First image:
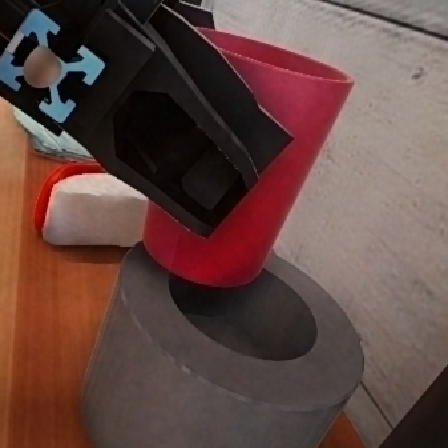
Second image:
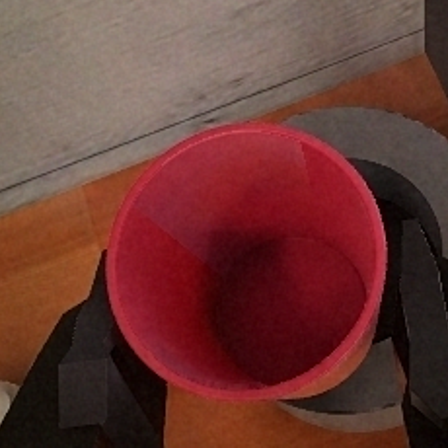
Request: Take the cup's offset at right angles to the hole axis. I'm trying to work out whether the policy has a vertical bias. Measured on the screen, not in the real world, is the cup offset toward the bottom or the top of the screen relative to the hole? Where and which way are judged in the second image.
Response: Bottom

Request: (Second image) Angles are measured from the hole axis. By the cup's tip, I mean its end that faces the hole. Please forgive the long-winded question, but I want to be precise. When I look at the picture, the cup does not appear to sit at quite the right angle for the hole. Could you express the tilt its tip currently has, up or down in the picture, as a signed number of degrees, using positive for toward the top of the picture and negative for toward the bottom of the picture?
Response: +3°

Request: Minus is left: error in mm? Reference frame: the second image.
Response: -9.8 mm

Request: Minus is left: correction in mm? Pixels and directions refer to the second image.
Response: 9.8 mm
